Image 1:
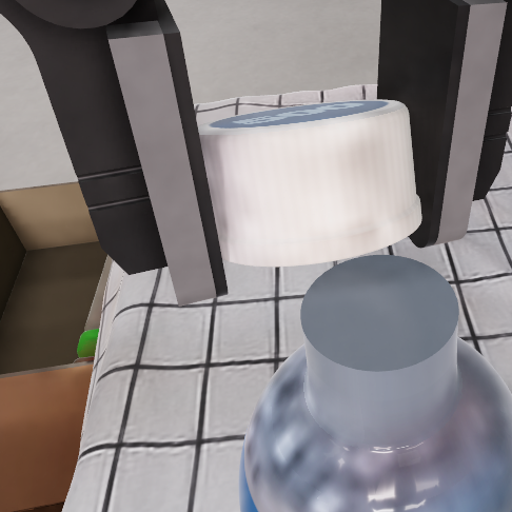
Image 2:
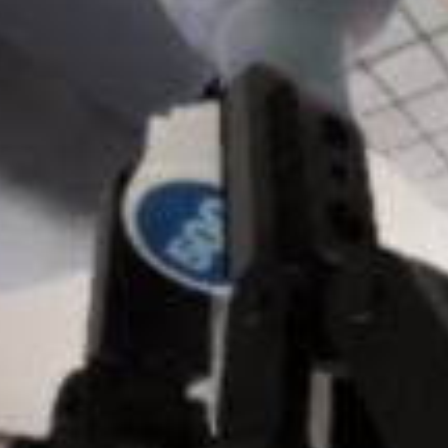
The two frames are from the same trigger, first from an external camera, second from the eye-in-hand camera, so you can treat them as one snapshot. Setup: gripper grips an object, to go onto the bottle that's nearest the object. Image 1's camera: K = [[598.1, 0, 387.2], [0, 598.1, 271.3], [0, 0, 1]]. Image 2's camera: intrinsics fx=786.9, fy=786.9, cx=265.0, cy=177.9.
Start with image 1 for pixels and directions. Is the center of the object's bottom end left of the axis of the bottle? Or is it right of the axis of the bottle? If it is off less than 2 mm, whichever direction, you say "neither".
left

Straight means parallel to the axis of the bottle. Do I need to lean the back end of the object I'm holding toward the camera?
Yes.

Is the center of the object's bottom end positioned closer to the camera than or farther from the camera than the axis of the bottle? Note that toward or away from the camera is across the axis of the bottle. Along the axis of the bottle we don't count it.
farther

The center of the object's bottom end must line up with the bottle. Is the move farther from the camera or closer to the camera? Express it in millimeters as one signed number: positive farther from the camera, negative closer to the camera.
-5.6

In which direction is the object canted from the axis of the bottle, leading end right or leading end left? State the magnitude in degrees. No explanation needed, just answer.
right, 3 degrees

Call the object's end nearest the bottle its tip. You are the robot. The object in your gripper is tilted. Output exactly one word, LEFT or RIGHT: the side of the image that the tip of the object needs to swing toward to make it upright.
LEFT
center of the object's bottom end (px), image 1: [318, 229]
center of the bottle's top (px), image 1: [379, 307]
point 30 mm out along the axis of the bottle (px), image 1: [371, 141]
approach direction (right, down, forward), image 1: [0.02, 0.72, 0.69]
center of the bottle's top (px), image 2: [285, 116]
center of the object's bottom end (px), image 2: [232, 171]
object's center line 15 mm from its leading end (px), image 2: [208, 227]
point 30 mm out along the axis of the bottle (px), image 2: [288, 260]
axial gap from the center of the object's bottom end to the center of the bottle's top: 12.3 mm
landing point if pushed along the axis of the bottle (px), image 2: [233, 115]
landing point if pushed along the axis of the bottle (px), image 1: [325, 287]

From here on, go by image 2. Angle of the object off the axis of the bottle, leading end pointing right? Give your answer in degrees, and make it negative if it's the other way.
14
